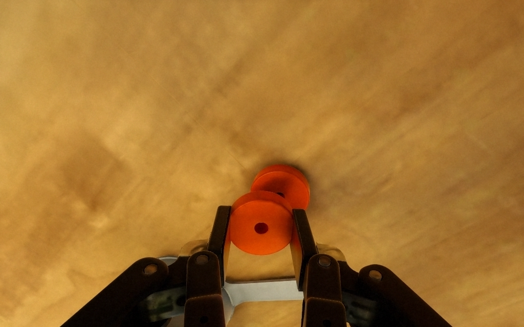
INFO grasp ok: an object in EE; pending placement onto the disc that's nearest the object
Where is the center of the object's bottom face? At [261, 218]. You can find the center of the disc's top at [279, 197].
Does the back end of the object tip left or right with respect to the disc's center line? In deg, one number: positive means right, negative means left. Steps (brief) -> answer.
Leading end at [261, 218]
10 mm back along its center line: [261, 229]
If it were straight, that would be at [258, 229]
The difference has a component of 3.2 px right
At about 1.9 px/mm, that's 3.2 / 1.9 = 1.7 mm
Its back end leans asin(1.7 / 10) = 10° that way, so its leading end points left
=> 10
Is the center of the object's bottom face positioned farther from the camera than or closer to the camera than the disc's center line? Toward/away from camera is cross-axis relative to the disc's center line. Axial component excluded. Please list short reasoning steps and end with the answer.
Leading end at [261, 218], disc at [279, 197]
Gap along the axis ≈ 18.6 mm
Pushed straight on, it lands at [266, 200]
Its miss has a component of 5.5 px farther from the camera
Scale that way ≈ 1.38 px/mm
Offset = 5.5 / 1.38 = 4.0 mm
=> Farther
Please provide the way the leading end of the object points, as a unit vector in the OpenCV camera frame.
[-0.01, -0.42, 0.91]
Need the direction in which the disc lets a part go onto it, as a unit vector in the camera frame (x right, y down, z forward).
[0.16, -0.42, 0.89]
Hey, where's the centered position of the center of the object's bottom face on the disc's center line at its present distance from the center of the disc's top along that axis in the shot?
[275, 215]
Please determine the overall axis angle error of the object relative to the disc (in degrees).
10°
